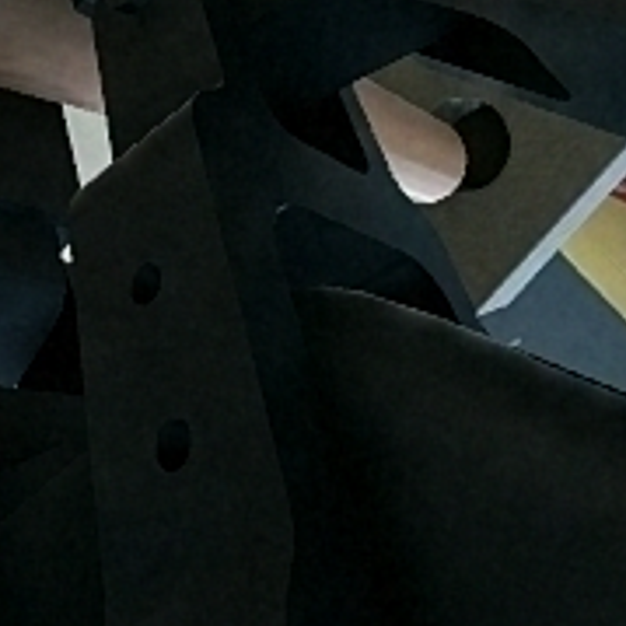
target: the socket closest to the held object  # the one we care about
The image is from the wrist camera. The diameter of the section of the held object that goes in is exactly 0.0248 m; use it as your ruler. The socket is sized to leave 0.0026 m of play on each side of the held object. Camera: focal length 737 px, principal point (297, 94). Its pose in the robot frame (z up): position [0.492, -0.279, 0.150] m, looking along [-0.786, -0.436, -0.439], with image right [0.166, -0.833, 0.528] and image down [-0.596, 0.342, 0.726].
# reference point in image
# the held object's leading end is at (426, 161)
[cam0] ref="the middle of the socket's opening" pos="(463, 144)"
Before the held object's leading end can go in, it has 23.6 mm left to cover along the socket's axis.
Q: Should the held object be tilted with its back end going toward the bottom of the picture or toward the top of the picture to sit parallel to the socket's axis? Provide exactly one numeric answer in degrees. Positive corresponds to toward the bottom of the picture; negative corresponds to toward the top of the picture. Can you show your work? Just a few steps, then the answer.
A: Leading end at (426, 161)
50 mm back along its center line: (349, 129)
If it were straight, that would be at (348, 149)
The difference has a component of 19.6 px toward the top of the picture
At about 4.23 px/mm, that's 19.6 / 4.23 = 4.6 mm
Its back end leans asin(4.6 / 50) = 5° that way, so its leading end points toward the bottom of the picture
=> +5
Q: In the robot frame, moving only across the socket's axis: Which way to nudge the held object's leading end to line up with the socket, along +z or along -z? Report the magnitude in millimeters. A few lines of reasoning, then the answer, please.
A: Move toward the bottom of the picture ≈ -7.3 mm, along [-0.59, 0.51, 0.63]
Move to the far side ≈ -1.7 mm, along [-0.47, 0.41, -0.78]
z: -7.3 × 0.63 + -1.7 × -0.78 = -3.3 mm
=> -z, 3.3 mm
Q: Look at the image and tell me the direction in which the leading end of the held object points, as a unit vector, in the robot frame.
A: [-0.70, -0.71, 0.07]
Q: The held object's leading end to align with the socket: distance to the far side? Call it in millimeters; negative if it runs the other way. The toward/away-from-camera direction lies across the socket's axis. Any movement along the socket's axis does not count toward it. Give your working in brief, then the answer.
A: Leading end at (426, 161), socket at (463, 144)
Gap along the axis ≈ 23.6 mm
Pushed straight in, it lands at (454, 165)
Its miss has a component of 5.0 px to the far side
Scale that way ≈ 3.03 px/mm
Offset = 5.0 / 3.03 = 1.7 mm
=> -1.7
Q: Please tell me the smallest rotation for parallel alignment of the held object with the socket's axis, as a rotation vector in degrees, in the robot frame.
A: [3, -3, 4]
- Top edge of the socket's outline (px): (471, 97)
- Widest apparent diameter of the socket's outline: 94 px
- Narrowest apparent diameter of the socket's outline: 91 px
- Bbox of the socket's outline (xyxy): [418, 97, 510, 191]
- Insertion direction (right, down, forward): [0.52, 0.13, 0.84]
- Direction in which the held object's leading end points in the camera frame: [0.51, 0.23, 0.83]
